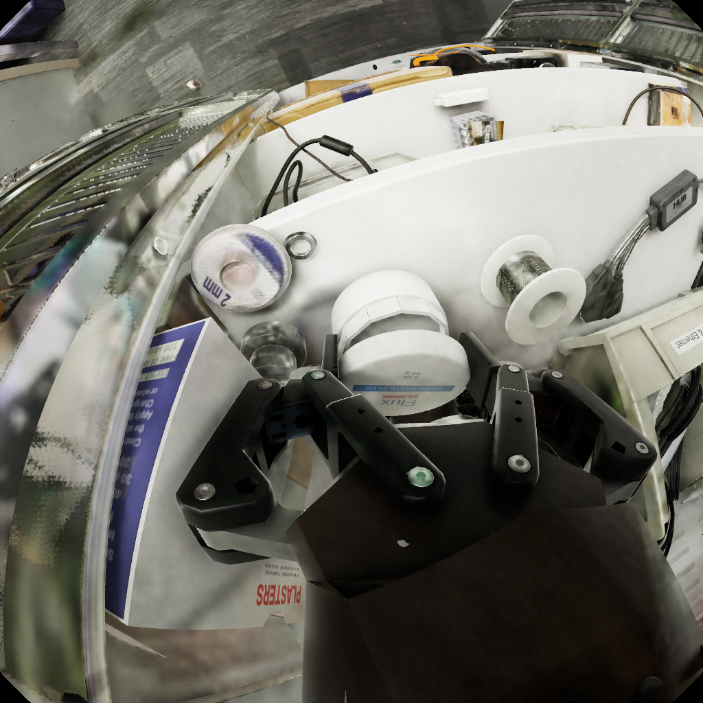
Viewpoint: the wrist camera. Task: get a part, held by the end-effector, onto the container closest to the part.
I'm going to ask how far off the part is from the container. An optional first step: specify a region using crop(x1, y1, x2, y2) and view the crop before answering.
crop(290, 280, 510, 500)
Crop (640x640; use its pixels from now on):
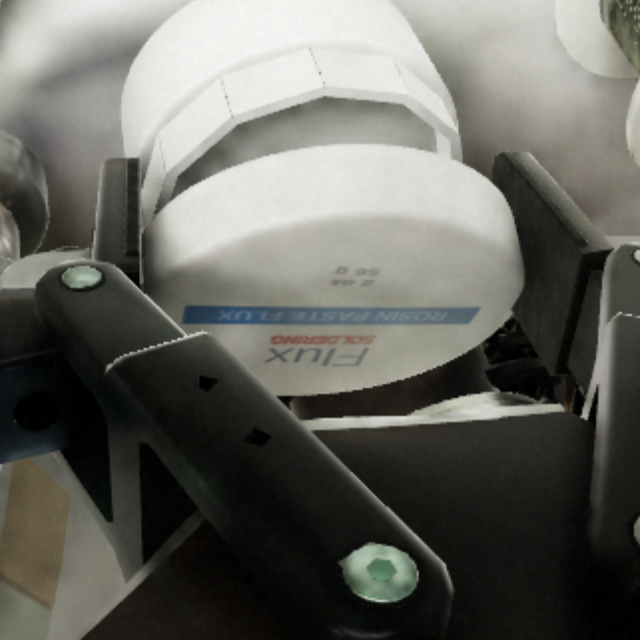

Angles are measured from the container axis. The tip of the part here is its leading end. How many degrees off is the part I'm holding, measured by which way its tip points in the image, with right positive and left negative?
9°

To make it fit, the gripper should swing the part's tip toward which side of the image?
Left

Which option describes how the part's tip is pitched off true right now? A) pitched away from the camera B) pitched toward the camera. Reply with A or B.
B

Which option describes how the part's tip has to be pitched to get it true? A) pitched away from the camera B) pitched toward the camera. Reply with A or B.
A
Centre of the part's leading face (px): (324, 254)
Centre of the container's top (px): (312, 212)
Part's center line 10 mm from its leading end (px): (331, 308)
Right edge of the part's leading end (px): (511, 219)
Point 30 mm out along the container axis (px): (358, 356)
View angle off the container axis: 51 degrees
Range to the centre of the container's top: 16.6 cm
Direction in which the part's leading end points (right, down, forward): [-0.04, -0.84, 0.55]
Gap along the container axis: 9.5 mm
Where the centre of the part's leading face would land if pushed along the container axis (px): (311, 212)
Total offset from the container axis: 0.3 mm
